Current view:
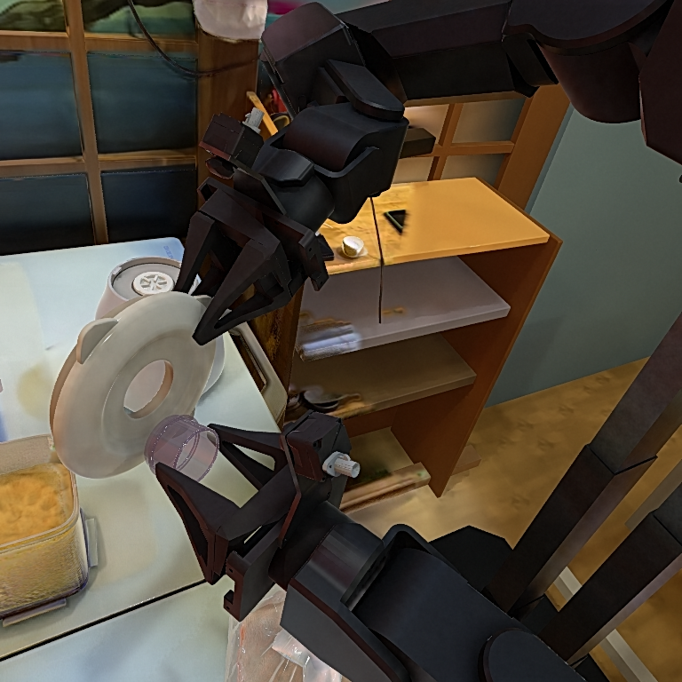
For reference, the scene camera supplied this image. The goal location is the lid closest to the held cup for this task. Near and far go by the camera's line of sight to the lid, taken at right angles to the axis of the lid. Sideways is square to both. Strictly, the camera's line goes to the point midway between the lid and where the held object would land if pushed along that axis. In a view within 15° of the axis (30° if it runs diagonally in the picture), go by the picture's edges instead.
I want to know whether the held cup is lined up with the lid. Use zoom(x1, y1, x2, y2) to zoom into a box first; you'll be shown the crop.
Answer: zoom(10, 250, 330, 570)
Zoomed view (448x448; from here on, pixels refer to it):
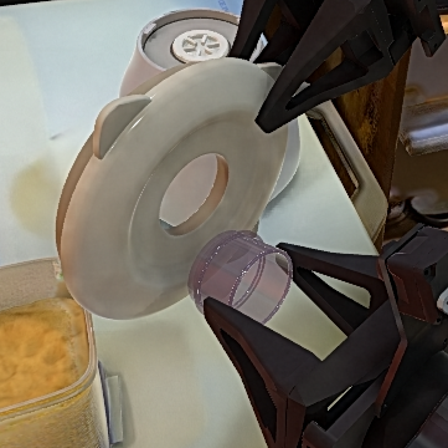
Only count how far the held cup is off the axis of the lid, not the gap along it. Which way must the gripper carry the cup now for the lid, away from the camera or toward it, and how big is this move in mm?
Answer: Toward the camera, 26 mm.
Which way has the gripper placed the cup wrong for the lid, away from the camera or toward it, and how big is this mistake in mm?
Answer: Away from the camera, 26 mm.
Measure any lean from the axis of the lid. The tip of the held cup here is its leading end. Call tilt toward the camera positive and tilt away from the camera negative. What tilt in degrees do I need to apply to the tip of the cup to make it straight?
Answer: +8°
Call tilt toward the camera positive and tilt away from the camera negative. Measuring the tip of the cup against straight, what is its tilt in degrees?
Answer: -8°
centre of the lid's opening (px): (205, 200)
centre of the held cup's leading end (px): (219, 268)
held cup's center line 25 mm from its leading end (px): (256, 287)
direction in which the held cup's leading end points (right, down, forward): [-0.85, -0.31, 0.44]
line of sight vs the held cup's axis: 53 deg
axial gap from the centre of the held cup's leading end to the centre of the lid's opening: 13 mm
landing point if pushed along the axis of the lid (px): (200, 255)
